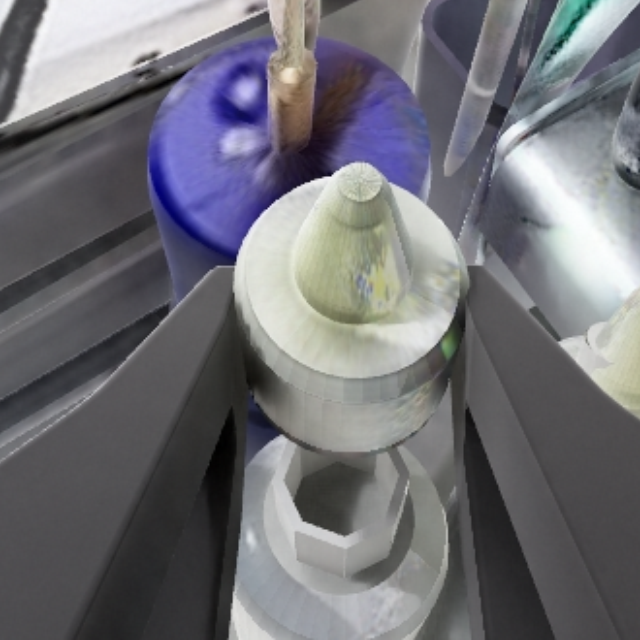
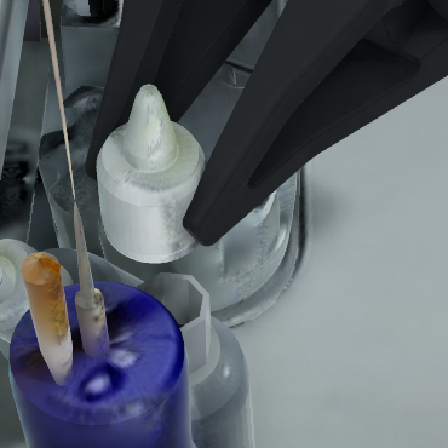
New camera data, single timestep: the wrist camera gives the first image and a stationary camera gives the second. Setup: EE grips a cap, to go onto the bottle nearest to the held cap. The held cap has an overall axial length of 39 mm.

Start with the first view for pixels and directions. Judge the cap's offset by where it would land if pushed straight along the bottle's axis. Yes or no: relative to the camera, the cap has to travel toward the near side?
Yes
